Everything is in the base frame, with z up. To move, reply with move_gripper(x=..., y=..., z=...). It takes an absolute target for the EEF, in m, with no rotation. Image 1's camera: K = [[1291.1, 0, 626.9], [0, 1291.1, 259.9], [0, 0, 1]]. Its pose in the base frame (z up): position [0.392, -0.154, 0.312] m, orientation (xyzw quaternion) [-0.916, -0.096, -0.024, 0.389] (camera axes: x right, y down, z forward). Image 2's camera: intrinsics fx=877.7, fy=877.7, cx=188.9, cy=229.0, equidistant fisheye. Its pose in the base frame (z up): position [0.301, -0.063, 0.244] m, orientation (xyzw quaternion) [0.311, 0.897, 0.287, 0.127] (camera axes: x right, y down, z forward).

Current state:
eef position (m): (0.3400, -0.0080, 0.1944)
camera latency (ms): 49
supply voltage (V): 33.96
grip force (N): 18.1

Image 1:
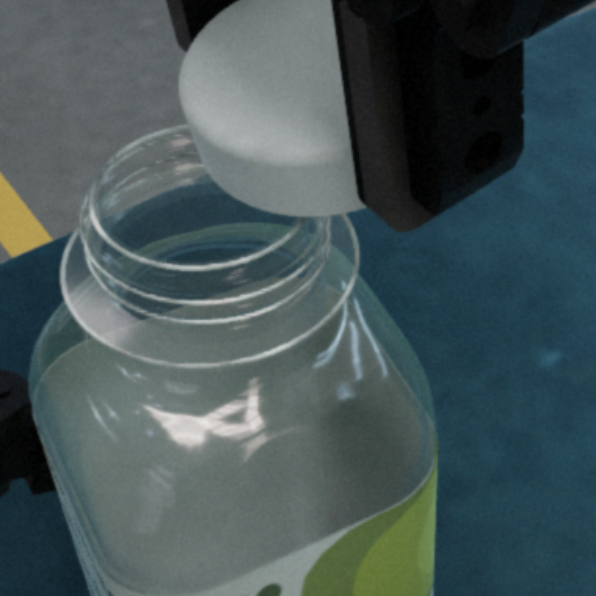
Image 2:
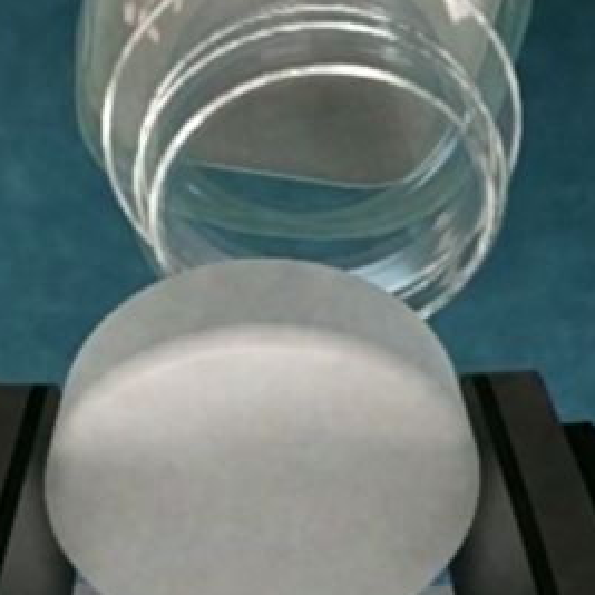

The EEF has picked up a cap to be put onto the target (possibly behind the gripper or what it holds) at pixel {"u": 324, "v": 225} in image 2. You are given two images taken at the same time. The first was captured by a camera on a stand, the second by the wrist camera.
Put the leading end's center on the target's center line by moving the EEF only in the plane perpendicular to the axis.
move_gripper(x=0.3243, y=-0.0196, z=0.1944)
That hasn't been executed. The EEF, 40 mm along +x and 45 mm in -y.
move_gripper(x=0.3800, y=-0.0530, z=0.1944)
